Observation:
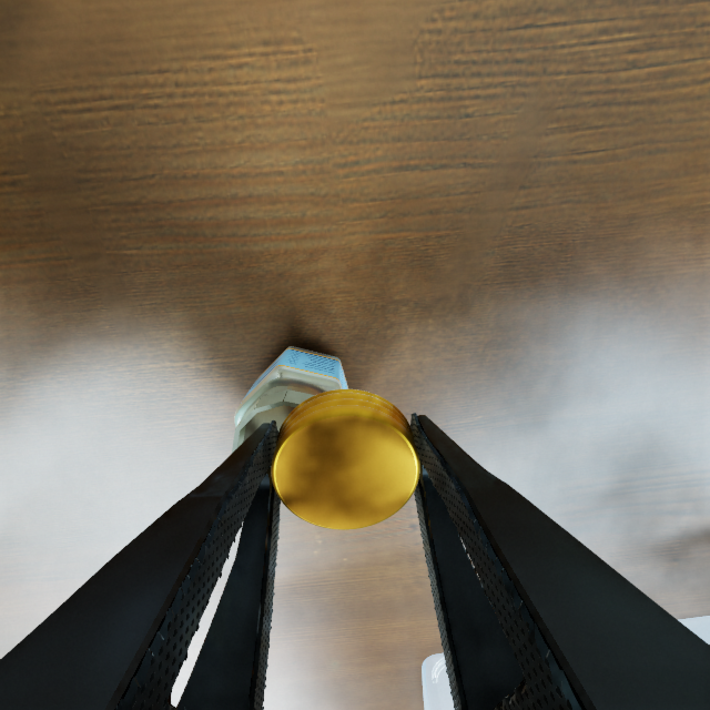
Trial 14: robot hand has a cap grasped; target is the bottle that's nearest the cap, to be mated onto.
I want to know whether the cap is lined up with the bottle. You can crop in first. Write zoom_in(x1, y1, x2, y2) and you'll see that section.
zoom_in(130, 290, 480, 640)
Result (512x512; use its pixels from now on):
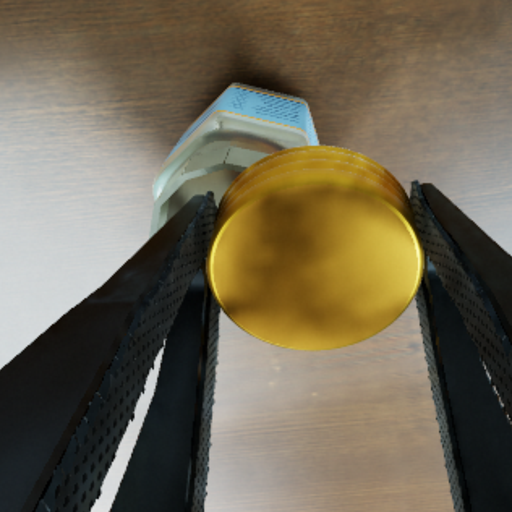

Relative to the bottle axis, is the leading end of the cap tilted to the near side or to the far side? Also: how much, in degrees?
3° to the near side

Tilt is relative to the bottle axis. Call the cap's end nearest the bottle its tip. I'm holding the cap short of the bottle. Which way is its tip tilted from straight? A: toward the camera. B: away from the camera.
A

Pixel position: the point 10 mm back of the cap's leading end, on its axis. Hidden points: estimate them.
(316, 267)

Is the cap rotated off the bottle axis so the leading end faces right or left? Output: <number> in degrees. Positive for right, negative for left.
-1

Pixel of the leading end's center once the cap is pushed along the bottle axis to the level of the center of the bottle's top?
(315, 221)

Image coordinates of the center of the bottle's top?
(231, 237)

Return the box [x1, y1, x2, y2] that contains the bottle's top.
[150, 163, 312, 302]

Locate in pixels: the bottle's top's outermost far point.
(224, 302)

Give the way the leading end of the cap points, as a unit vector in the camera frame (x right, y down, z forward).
[-0.04, -0.35, 0.93]

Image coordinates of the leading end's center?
(315, 233)

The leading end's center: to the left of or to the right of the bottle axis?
right

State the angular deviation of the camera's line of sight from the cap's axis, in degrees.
37

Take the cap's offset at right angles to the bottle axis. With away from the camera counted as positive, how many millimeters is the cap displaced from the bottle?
-6 mm

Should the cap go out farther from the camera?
Yes

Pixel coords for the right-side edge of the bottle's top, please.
(312, 246)
